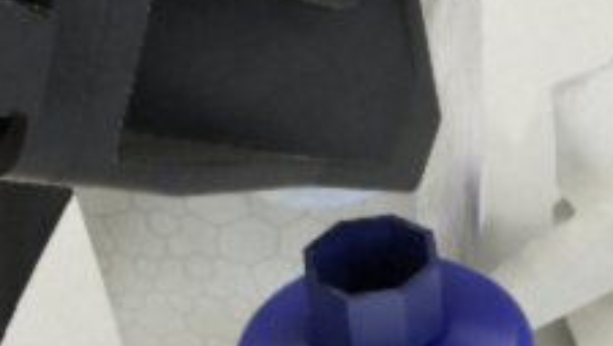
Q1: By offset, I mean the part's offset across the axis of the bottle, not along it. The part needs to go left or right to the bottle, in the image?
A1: Right

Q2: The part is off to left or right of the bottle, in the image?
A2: Left

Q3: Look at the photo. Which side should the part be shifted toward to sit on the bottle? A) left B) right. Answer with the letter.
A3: B

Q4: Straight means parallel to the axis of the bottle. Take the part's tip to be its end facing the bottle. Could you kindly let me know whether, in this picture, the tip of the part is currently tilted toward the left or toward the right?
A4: The tip is tilted toward the right.

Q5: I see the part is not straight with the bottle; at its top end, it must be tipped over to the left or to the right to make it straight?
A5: It must be tipped to the right.

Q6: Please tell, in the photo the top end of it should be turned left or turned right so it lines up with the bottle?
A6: right

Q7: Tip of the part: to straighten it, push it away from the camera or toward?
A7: Away

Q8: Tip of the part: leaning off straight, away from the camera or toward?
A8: Toward

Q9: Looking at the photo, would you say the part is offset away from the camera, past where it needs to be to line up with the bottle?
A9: Yes

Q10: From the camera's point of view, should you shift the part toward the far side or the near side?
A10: The near side

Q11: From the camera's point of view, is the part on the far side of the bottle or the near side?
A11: The far side
